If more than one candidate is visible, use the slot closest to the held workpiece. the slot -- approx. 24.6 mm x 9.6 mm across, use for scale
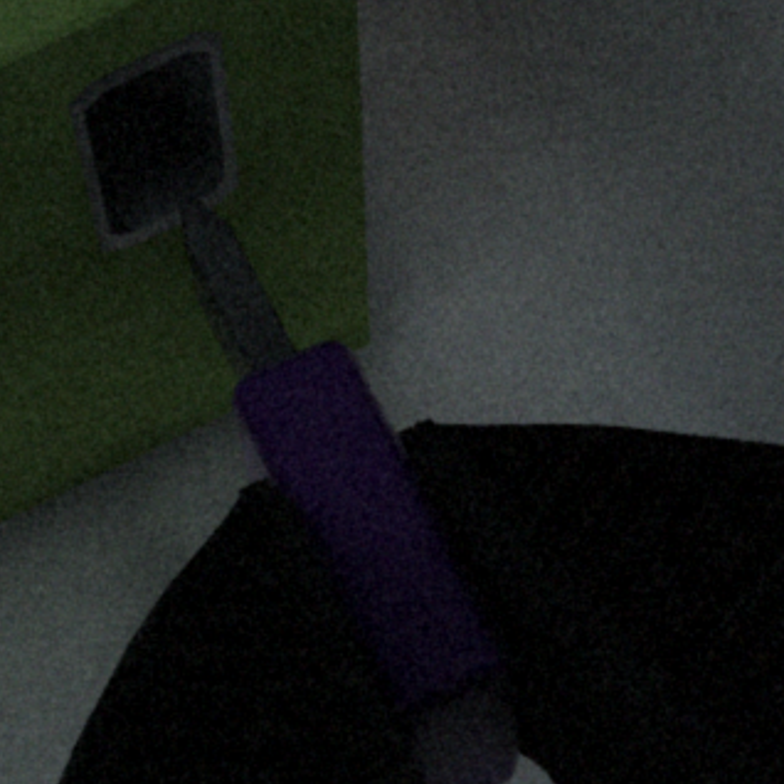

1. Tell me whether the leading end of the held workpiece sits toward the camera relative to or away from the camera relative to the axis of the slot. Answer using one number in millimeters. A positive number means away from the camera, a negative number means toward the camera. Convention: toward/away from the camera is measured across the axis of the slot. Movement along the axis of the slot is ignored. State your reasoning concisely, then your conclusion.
Leading end at (191, 220), slot at (157, 146)
Gap along the axis ≈ 2.3 mm
Pushed straight in, it lands at (177, 195)
Its miss has a component of 51.6 px away from the camera
Scale that way ≈ 5.37 px/mm
Offset = 51.6 / 5.37 = 9.6 mm
So: 9.6
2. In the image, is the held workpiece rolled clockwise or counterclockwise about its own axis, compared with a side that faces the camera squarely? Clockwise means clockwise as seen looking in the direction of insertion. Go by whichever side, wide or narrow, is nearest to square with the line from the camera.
Clockwise
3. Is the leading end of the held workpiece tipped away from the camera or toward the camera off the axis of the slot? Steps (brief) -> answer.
Leading end at (191, 220)
30 mm back along its center line: (368, 563)
If it were straight, that would be at (384, 567)
The difference has a component of 9.9 px toward the camera
At about 3.89 px/mm, that's 9.9 / 3.89 = 2.5 mm
Its tail end leans asin(2.5 / 30) = 5° that way, so its leading end points away from the camera
So: Away
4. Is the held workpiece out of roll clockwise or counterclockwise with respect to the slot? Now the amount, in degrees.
1 deg counterclockwise
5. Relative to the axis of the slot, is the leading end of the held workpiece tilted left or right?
Right
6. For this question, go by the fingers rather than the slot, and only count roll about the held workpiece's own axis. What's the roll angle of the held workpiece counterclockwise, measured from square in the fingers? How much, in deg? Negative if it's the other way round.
1
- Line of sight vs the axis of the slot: 67 deg
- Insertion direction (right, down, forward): [-0.40, -0.82, 0.41]
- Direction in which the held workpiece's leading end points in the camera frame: [-0.35, -0.80, 0.48]
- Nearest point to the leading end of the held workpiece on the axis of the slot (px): (172, 173)
